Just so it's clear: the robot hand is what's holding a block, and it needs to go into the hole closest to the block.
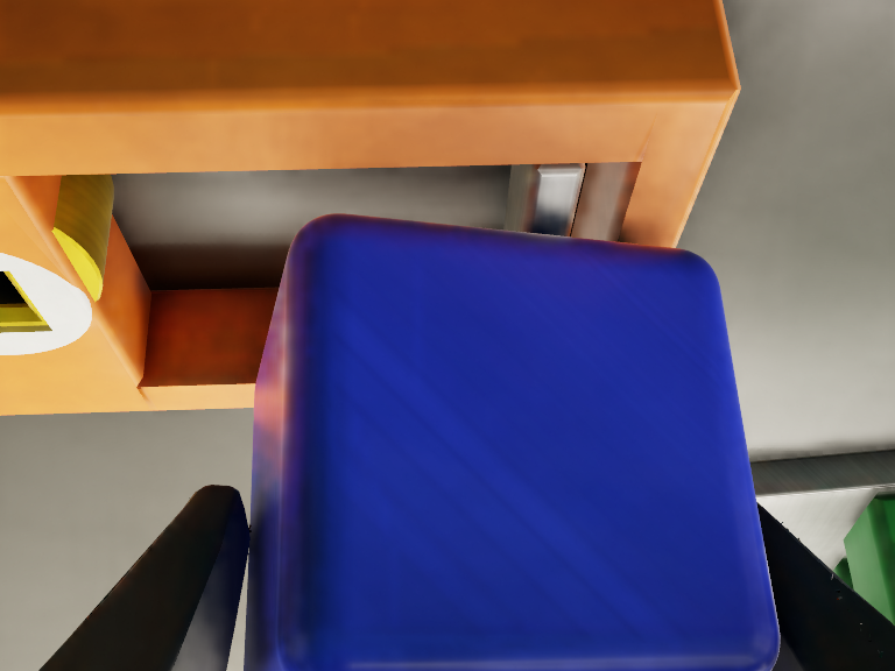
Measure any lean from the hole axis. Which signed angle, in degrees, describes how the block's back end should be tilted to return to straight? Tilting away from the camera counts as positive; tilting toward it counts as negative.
-2°
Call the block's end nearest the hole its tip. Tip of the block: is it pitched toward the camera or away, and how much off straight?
Toward, 2°
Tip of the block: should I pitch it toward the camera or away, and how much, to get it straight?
Away, 2°
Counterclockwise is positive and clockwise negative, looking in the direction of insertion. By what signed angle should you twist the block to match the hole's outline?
+14°
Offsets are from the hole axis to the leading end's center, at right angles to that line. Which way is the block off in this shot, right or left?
It's off to the right.
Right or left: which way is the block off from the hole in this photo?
It's off to the right.
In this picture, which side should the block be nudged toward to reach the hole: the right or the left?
It should be nudged toward the left.
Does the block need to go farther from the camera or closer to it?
Farther from the camera, by 1 mm.
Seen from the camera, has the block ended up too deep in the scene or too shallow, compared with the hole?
Too shallow
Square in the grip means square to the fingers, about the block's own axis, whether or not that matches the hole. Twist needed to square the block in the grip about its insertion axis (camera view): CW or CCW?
CCW
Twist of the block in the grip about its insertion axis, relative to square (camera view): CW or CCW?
CW
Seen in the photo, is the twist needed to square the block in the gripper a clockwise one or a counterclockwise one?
It's a counterclockwise twist.
